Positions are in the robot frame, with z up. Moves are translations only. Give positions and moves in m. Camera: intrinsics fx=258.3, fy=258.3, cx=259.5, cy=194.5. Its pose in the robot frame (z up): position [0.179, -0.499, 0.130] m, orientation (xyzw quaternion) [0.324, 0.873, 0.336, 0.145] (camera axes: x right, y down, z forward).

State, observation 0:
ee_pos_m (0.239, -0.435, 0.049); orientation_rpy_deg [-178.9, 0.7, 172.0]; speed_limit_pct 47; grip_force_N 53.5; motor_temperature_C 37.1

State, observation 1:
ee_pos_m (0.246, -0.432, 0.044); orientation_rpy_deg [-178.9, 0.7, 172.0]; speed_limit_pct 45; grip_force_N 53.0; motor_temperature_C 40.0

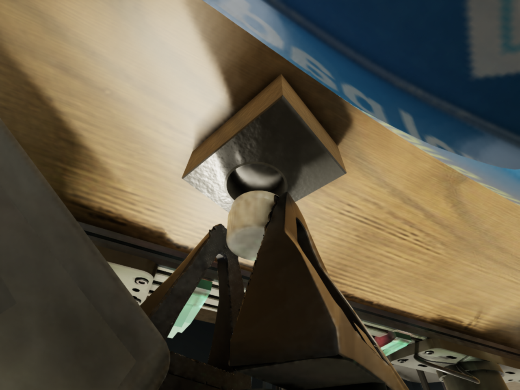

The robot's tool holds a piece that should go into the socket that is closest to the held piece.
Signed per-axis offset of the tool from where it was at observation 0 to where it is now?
(0.007, 0.003, -0.005)
